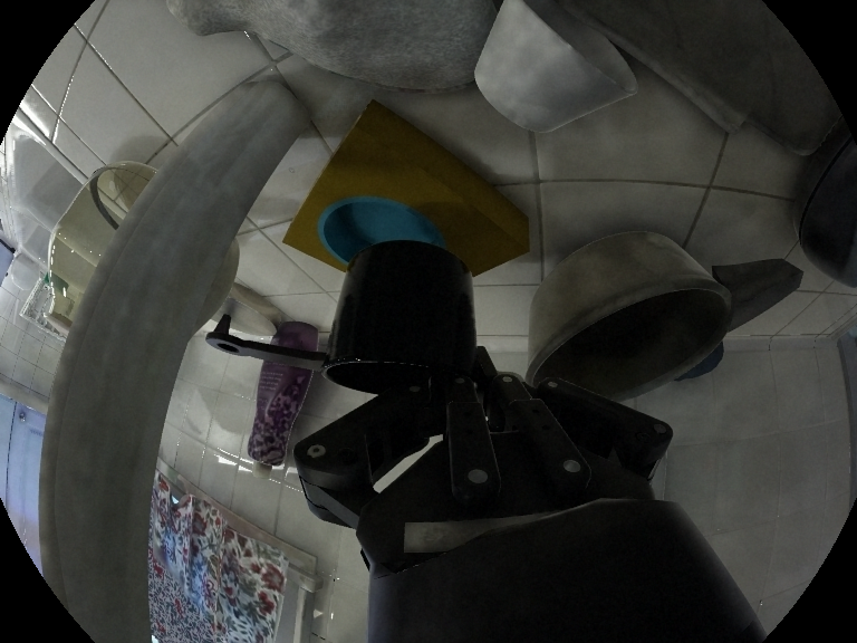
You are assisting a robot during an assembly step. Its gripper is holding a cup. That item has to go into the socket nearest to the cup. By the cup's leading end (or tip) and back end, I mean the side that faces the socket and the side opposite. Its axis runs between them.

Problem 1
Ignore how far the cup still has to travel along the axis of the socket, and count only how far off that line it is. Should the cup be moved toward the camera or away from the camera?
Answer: away from the camera
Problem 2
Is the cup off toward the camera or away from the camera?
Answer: toward the camera
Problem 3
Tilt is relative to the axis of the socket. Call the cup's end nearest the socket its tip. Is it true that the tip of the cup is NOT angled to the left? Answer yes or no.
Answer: no
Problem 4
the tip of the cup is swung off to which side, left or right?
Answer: left
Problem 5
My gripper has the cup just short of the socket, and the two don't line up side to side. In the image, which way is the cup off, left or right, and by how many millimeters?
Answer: Right, 22 mm
